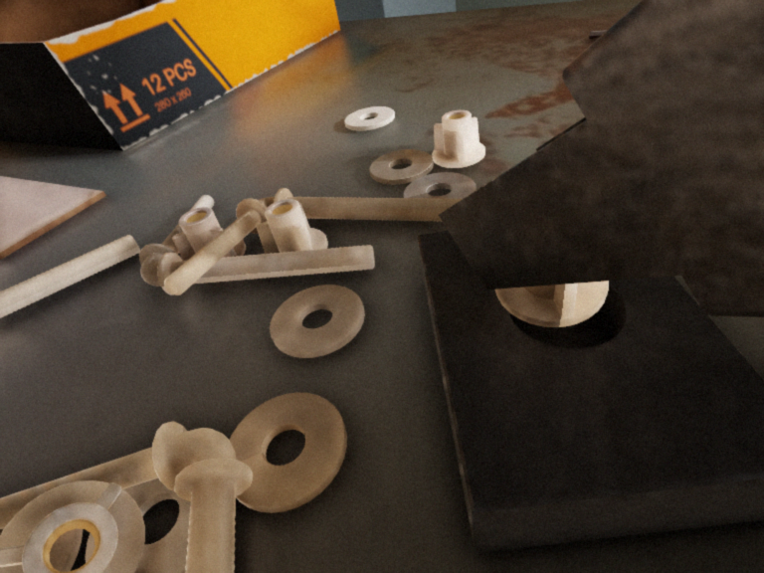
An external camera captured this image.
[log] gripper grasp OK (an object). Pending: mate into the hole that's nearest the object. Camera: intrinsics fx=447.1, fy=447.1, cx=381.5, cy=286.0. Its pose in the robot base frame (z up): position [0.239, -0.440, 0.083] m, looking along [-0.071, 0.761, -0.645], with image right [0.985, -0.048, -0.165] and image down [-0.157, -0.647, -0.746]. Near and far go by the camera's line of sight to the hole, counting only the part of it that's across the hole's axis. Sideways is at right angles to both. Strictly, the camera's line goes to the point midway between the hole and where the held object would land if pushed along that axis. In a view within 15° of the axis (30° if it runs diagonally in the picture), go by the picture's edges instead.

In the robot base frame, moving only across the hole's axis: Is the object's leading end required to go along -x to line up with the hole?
No
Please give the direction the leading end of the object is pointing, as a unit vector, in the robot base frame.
[0.05, 0.15, -0.99]
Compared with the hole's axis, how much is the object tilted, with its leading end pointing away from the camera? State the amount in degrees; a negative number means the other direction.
+9
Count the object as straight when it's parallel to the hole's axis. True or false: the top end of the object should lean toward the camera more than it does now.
False
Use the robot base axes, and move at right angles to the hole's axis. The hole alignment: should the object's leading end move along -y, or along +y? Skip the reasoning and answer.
-y
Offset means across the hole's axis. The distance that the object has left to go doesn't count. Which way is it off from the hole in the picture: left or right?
Left
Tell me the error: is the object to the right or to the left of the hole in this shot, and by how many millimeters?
To the left, 3.9 millimeters
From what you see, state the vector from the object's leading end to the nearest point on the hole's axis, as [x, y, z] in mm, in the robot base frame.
[2.7, -3.7, 0.0]
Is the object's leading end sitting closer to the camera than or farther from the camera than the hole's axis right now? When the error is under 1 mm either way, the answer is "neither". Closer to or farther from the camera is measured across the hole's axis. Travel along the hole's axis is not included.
Farther
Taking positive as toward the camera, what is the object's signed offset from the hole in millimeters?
-2.3 mm
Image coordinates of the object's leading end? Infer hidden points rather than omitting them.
[548, 284]
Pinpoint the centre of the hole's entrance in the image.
[564, 306]
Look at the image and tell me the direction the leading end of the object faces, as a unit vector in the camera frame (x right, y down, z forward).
[0.21, 0.63, 0.75]
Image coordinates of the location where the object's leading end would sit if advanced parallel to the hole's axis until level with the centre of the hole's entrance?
[547, 297]
